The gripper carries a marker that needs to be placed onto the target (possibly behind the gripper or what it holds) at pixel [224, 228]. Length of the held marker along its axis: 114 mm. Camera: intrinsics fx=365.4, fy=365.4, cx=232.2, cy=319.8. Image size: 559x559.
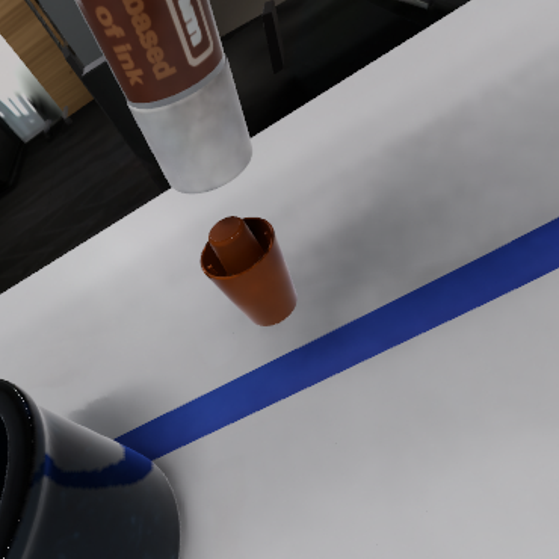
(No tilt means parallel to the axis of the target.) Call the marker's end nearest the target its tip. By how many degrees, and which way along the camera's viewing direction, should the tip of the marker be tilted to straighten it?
5° toward the camera
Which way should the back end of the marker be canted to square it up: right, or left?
It should be canted left.
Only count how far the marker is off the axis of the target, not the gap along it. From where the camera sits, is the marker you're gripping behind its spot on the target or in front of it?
Behind
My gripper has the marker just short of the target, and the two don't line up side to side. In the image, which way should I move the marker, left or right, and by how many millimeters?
Left, 4 mm
